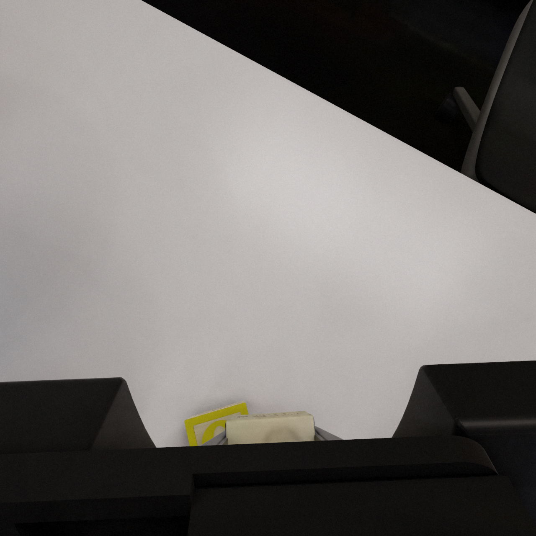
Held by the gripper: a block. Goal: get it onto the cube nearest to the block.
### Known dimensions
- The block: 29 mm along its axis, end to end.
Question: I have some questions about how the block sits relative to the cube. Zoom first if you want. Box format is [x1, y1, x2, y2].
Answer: [120, 276, 380, 536]
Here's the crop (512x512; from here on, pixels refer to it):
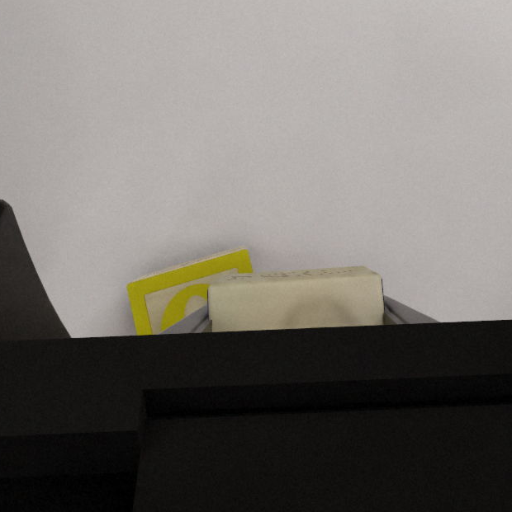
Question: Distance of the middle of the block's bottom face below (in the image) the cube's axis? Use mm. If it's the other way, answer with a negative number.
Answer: -0.6
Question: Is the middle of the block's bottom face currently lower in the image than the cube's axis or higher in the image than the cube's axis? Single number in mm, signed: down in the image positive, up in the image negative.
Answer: -0.6
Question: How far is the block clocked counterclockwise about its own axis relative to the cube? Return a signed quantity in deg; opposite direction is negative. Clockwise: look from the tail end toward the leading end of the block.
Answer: -12
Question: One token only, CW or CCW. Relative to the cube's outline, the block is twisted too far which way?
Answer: CW
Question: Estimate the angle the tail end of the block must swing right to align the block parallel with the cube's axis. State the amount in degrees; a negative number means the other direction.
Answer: 4
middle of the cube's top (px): (202, 330)
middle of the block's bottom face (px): (298, 348)
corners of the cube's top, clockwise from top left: (125, 284), (247, 247), (280, 377), (154, 417)
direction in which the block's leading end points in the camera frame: [0.00, 0.28, 0.96]
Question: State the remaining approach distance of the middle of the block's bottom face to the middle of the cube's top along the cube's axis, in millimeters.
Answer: Can't tell exactly when looking along the axis: probably 29 to 51 mm. A look from the side would settle it.
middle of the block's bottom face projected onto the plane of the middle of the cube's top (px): (287, 326)
